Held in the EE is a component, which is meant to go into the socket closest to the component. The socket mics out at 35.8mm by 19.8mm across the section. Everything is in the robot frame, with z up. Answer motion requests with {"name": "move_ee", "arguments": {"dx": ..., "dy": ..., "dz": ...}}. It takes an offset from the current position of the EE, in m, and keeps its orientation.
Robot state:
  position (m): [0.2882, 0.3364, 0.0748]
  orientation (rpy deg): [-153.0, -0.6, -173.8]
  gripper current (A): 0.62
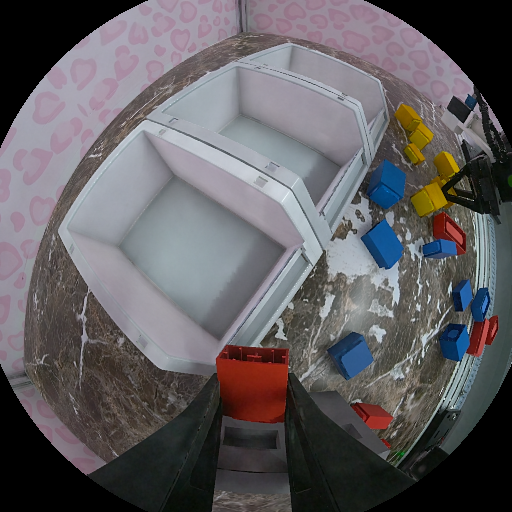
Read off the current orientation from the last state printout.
[-153.0, -0.6, -173.8]
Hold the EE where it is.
{"name": "move_ee", "arguments": {"dx": 0.0000, "dy": 0.0000, "dz": 0.0000}}
